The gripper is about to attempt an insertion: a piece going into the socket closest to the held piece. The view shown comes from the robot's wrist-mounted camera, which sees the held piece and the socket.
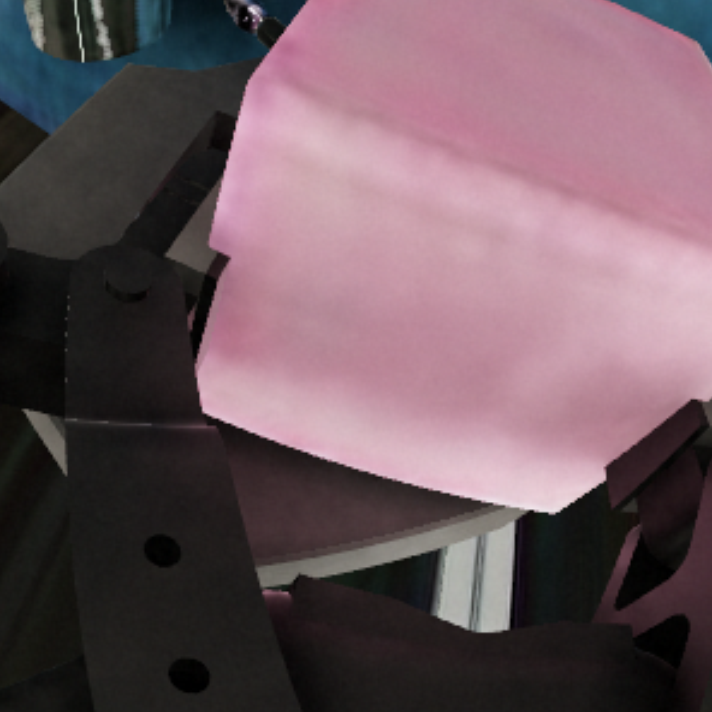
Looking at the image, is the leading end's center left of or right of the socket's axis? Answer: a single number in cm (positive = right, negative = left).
2.68

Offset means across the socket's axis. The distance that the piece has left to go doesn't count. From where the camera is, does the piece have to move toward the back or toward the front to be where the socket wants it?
back

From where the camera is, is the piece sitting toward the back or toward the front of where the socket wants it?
front

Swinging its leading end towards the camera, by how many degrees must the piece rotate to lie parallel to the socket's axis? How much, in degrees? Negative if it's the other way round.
0

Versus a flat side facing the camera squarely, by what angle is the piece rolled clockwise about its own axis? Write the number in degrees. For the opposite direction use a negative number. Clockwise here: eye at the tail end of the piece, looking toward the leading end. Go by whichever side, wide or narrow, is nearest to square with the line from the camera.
-17
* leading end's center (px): (404, 328)
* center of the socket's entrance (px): (301, 251)
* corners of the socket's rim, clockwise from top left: (216, 109), (462, 209), (430, 438), (78, 295)
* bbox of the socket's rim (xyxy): [78, 109, 462, 438]
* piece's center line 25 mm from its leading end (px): (451, 253)
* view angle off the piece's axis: 40°
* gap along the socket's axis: 0.27 cm
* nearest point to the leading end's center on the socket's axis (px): (304, 243)
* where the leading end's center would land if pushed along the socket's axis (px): (399, 335)
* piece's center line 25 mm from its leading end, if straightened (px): (452, 252)
